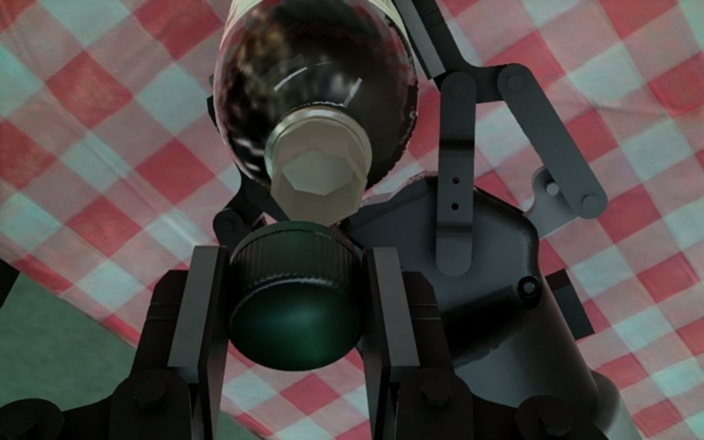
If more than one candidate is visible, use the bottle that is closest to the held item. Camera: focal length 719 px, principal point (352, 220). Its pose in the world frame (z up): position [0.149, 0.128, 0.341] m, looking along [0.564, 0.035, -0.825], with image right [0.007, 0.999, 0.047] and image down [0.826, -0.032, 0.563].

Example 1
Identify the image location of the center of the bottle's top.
(318, 187)

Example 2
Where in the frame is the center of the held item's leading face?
(295, 272)

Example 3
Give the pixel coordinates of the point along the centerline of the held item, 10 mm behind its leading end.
(295, 303)

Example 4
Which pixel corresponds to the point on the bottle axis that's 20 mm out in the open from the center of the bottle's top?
(319, 233)

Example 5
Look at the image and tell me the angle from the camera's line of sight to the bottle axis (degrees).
32 deg

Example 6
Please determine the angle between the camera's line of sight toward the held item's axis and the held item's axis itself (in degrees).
41 deg

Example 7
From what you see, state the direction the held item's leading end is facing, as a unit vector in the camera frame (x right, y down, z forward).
[-0.06, -0.61, 0.79]

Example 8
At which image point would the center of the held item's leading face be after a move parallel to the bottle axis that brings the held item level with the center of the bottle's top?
(297, 207)

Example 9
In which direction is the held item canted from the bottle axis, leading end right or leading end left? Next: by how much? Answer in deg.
left, 1 deg

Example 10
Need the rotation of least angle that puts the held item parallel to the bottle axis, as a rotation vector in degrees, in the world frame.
[1, -3, 0]

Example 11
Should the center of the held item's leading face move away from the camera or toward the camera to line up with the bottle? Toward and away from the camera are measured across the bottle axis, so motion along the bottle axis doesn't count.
toward

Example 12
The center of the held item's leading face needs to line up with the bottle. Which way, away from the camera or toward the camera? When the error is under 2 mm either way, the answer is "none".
toward

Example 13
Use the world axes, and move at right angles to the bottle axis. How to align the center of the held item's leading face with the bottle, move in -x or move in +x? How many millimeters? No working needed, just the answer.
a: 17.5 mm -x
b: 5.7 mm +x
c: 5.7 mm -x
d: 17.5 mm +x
c

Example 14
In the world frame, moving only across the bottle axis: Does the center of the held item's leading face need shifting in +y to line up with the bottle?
yes
